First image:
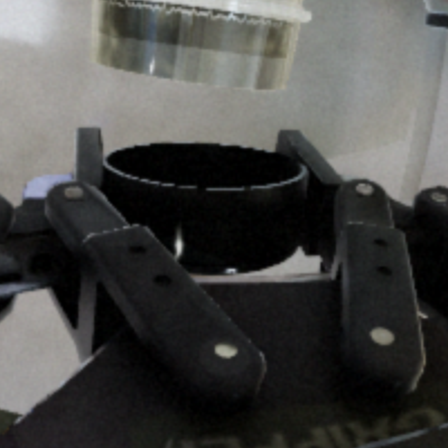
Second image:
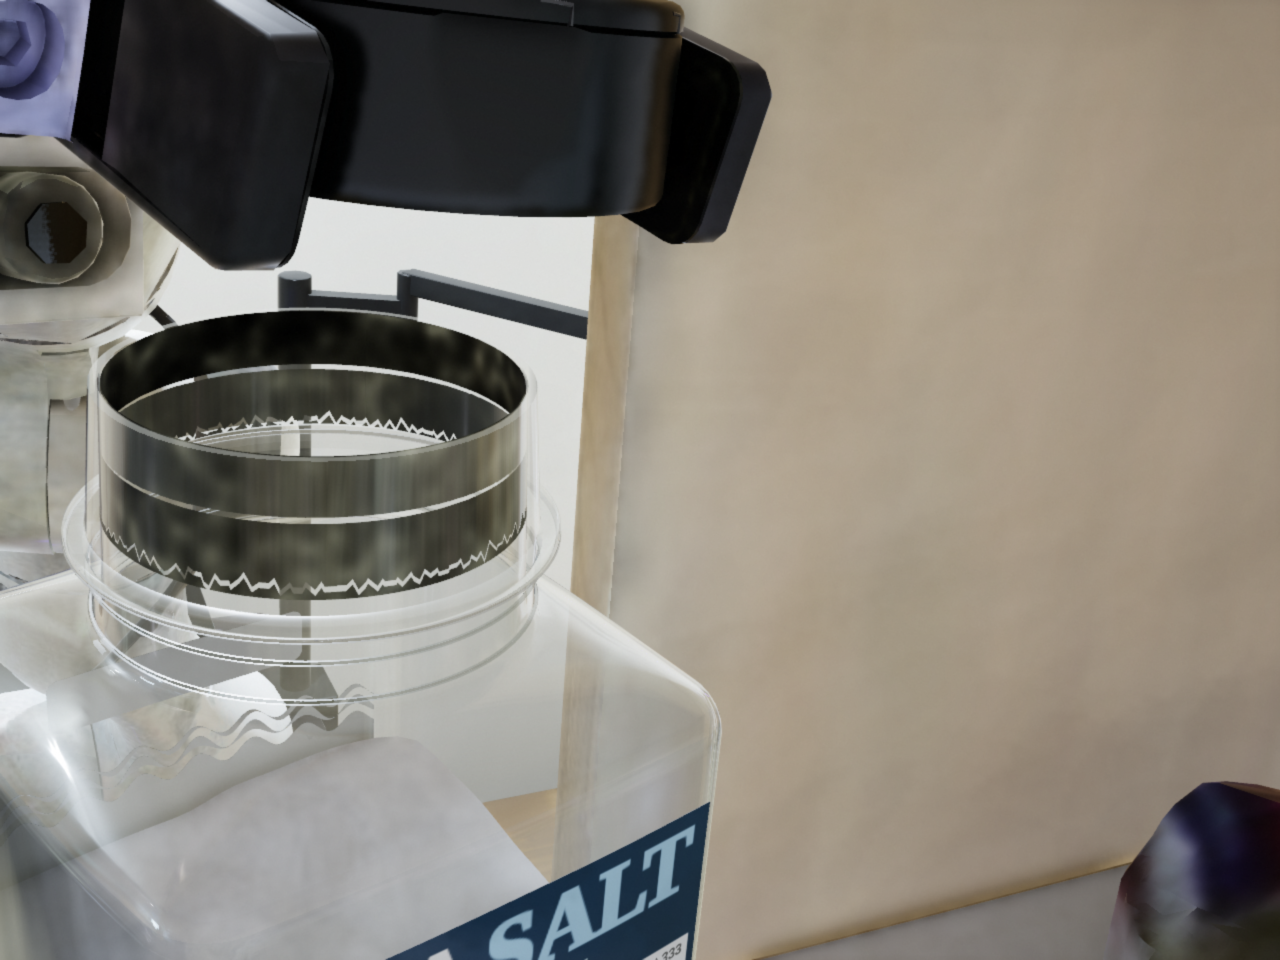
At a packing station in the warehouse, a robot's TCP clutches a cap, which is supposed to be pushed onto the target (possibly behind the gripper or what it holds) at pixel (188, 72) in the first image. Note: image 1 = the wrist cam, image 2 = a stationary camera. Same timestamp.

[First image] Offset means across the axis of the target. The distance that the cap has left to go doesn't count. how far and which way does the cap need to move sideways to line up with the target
7.5 mm left

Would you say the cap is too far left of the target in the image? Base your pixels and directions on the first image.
No

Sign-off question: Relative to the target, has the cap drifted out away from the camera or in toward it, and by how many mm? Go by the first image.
Out away from the camera, 6.0 mm

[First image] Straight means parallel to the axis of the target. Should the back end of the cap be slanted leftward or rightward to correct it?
It should be slanted leftward.

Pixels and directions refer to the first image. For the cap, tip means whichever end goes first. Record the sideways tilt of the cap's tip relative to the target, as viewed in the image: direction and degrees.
Left, 6°

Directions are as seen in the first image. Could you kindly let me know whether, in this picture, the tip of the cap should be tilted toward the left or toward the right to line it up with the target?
The tip should be tilted toward the right.
